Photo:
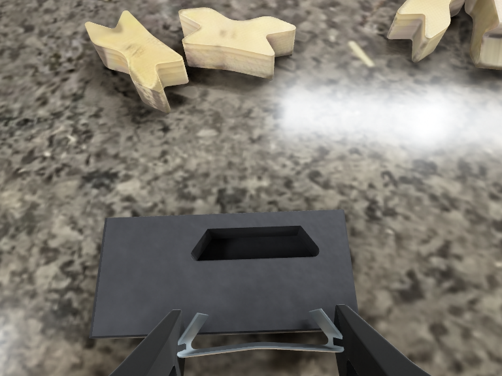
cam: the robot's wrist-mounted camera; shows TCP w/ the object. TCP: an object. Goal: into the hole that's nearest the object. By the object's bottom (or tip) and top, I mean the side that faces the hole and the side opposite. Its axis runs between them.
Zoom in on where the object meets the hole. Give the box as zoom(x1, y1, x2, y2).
zoom(120, 66, 430, 376)
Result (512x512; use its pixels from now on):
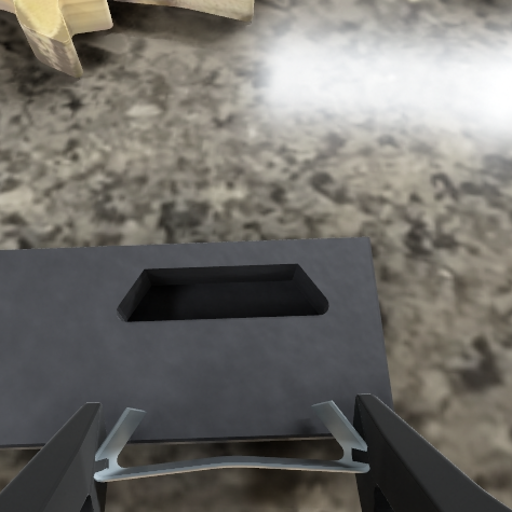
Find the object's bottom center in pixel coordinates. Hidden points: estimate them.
(229, 437)
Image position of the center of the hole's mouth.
(222, 292)
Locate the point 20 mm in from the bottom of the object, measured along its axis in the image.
(230, 439)
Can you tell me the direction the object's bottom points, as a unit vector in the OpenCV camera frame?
[0.01, 0.35, 0.94]
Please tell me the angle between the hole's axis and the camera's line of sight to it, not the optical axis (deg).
14.7°
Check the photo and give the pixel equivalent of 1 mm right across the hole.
4.4
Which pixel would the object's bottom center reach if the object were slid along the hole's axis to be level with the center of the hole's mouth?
(229, 437)
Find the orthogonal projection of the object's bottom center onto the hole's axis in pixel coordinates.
(221, 288)
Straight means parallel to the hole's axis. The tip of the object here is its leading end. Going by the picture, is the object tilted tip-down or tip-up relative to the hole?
tip-up
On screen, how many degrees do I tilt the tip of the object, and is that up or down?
2.8°, down
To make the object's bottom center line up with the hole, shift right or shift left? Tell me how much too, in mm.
Left, 1.4 mm
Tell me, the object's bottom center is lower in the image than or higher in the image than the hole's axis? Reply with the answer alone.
Lower
